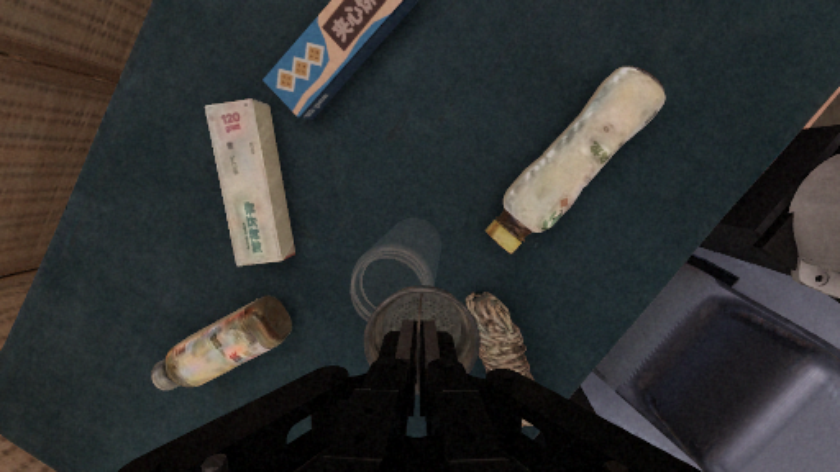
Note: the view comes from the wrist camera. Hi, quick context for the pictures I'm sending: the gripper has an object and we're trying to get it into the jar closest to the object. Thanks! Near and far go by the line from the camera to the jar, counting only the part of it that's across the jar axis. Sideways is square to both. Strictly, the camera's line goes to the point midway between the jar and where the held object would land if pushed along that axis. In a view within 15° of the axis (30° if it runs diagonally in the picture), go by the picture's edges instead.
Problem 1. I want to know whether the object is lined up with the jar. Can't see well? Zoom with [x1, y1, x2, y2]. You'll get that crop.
[260, 180, 550, 470]
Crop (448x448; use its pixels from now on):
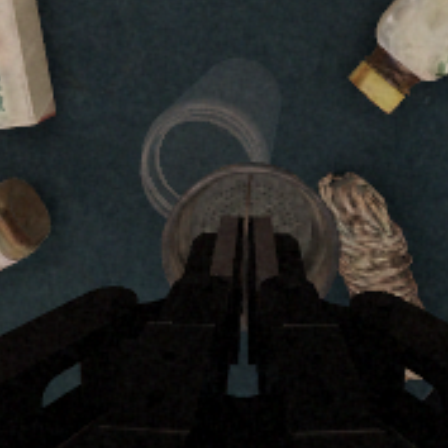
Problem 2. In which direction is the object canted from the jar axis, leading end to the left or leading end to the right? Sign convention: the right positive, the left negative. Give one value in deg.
-5
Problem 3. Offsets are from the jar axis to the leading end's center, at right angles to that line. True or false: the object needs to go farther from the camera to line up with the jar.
True
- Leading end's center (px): (250, 229)
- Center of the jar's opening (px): (197, 174)
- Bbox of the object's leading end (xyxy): [182, 164, 319, 291]
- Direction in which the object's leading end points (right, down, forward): [0.00, -0.20, 0.98]
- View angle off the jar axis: 21 degrees
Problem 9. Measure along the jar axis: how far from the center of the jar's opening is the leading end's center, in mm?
Unclear at this size: probably 80 to 110 mm. A closer look would help.
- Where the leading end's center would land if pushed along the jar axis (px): (268, 143)
